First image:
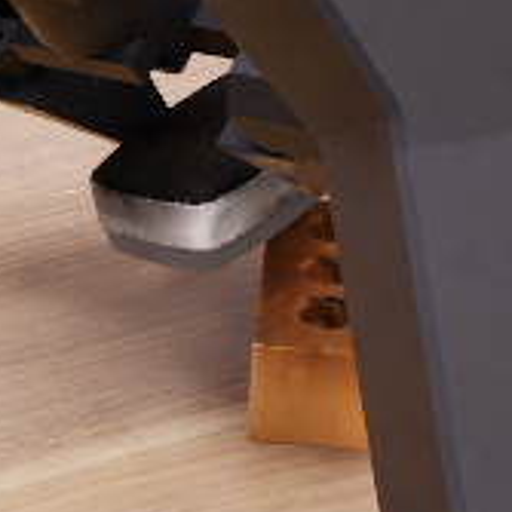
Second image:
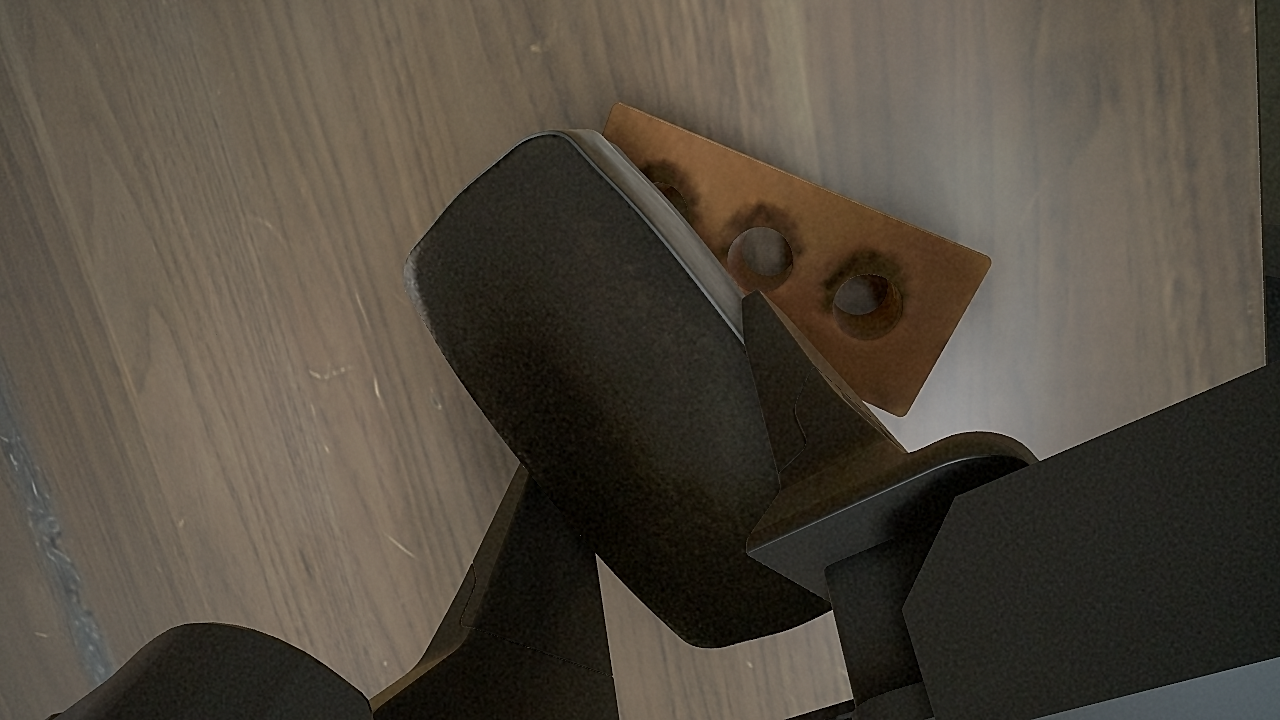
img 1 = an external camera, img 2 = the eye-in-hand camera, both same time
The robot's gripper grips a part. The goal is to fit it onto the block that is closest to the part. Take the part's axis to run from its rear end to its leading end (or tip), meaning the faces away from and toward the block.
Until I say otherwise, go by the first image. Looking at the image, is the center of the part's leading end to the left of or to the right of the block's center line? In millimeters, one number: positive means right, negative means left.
-30

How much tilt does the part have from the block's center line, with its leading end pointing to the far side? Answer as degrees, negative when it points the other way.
-2

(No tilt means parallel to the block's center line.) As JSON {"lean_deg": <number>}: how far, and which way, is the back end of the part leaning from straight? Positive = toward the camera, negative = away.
{"lean_deg": -2}

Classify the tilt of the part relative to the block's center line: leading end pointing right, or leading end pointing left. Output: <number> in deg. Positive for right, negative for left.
10

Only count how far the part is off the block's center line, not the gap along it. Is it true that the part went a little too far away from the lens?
Yes

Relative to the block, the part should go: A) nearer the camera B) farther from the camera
A
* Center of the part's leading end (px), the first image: [246, 194]
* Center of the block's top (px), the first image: [326, 270]
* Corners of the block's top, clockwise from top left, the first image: [269, 194], [394, 204], [389, 355], [251, 344]
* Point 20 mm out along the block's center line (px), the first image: [330, 220]
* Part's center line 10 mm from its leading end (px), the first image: [242, 168]
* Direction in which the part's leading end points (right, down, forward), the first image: [0.11, 0.87, 0.48]
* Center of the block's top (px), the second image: [759, 260]
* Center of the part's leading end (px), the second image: [669, 371]
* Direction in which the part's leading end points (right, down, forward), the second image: [0.32, -0.36, 0.88]
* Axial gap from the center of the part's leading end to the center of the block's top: 23 mm
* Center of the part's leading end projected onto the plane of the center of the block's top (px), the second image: [686, 350]
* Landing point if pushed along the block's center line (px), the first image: [242, 252]

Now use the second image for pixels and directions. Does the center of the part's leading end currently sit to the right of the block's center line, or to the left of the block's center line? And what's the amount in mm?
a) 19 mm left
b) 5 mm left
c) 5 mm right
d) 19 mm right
a
